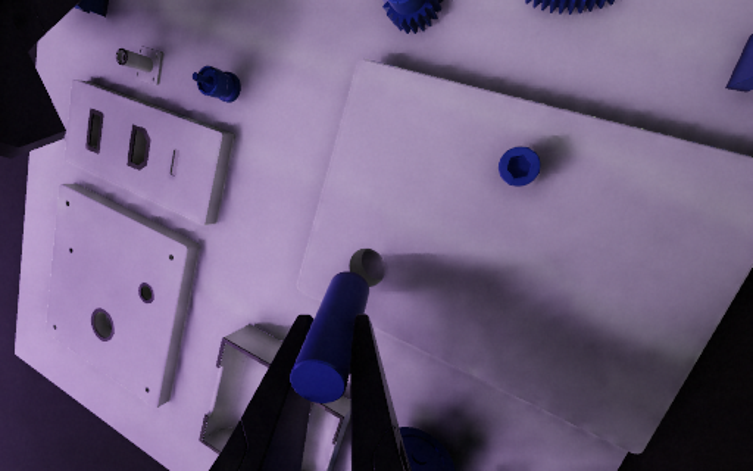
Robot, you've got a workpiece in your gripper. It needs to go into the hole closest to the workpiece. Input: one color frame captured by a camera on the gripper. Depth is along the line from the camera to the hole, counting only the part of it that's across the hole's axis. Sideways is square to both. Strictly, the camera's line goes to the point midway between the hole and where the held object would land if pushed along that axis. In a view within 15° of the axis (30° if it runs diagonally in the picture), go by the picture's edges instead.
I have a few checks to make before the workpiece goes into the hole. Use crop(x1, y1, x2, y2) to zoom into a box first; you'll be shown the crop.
crop(250, 200, 430, 380)
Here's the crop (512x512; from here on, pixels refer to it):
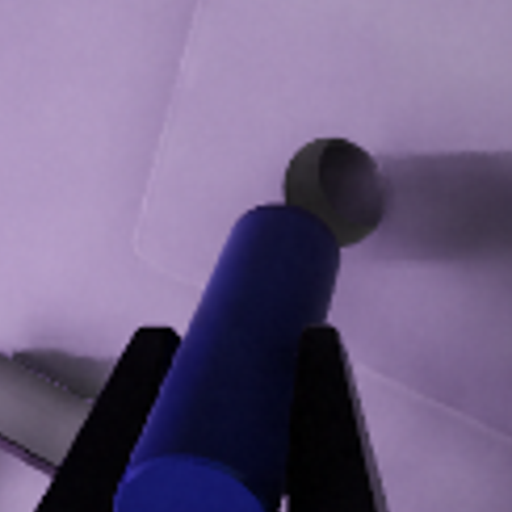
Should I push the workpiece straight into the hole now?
No. Tilt the workpiece's back end 21 degrees toward the top of the picture and 3 degrees away from the viewer, pivoting on its leading end. Shift the workpiece 3.8 mm toward the top of the picture and 3.4 mm toward the viewer. Then slide it straight in.
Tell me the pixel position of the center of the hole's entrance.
(333,192)
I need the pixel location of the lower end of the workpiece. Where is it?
(283,251)
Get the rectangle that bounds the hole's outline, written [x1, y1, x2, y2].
[283, 138, 385, 246]
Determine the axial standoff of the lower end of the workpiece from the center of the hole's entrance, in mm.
16.1 mm
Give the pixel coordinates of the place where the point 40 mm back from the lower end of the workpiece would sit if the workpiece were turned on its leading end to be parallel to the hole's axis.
(121,350)
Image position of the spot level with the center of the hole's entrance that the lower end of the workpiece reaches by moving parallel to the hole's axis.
(328,224)
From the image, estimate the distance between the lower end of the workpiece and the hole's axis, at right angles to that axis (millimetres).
5.2 mm
